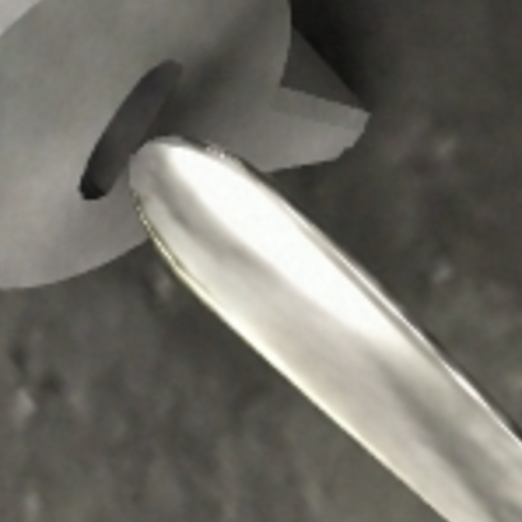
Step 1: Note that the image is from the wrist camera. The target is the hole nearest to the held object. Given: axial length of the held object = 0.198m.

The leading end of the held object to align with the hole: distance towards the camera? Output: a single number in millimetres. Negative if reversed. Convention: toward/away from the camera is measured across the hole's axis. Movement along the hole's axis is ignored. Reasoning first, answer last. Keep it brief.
Leading end at [140, 157], hole at [124, 133]
Gap along the axis ≈ 1.1 mm
Pushed straight in, it lands at [130, 146]
Its miss has a component of 13.5 px away from the camera
Scale that way ≈ 6.86 px/mm
Offset = 13.5 / 6.86 = 2.0 mm
Final answer: 2.0
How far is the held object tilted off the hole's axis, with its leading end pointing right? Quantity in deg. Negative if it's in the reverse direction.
-4
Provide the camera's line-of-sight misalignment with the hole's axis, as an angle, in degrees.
63 deg
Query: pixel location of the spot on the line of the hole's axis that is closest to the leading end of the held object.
[135, 144]
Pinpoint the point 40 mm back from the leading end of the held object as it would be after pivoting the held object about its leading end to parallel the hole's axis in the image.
[483, 519]
